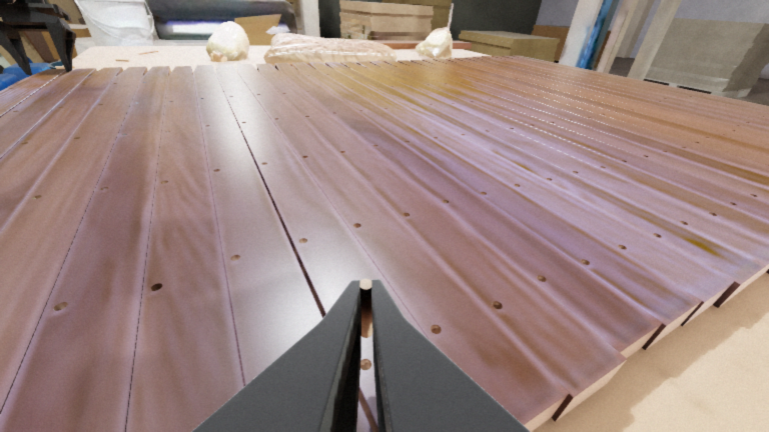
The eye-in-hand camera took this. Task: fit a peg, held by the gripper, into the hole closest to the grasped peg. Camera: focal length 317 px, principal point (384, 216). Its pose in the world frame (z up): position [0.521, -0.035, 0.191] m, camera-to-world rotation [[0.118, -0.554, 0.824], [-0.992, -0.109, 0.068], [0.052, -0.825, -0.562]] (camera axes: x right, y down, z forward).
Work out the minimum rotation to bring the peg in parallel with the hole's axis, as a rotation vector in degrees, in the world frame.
[0, 4, 0]

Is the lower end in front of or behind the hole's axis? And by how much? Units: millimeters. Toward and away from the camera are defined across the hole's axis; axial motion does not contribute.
Behind, 0.6 mm

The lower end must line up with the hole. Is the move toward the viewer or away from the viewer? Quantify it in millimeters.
Toward, 0.6 mm

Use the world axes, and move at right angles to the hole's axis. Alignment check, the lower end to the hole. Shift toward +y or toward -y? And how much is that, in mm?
-y, 0.2 mm

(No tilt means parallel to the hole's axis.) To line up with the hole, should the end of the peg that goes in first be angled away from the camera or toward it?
toward

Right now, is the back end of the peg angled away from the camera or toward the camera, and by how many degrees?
Toward the camera, 4 degrees

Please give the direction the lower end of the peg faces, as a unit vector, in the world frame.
[0.07, -0.01, -1.00]

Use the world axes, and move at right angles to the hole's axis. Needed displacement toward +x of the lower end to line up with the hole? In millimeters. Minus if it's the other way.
-0.5

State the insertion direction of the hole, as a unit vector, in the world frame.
[0.00, 0.00, -1.00]

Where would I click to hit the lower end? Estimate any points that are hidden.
(366, 332)

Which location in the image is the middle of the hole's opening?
(365, 364)

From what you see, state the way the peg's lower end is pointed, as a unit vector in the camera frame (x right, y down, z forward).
[-0.04, 0.78, 0.62]

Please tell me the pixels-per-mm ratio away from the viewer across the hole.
2.2

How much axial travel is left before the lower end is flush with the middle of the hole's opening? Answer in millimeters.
21.9 mm

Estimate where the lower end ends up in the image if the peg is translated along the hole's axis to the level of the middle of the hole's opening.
(365, 363)
